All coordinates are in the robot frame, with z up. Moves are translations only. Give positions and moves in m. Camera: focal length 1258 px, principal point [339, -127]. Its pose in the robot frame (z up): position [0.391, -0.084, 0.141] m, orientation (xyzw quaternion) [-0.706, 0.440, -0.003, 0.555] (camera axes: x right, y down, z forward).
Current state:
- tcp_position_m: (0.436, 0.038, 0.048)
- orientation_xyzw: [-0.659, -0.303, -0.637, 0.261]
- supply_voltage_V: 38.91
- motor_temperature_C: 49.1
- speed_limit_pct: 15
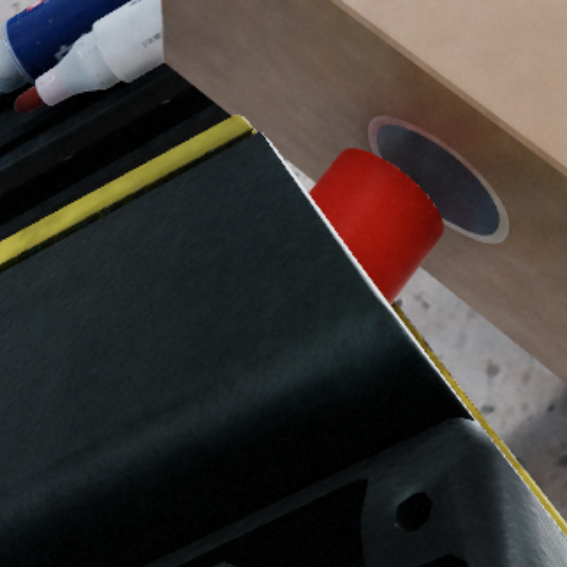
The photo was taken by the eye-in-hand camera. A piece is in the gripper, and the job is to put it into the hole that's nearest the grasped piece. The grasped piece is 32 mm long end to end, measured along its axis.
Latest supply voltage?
38.91 V
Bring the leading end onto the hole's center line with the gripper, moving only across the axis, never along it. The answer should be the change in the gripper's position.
(0.000, -0.004, -0.001)
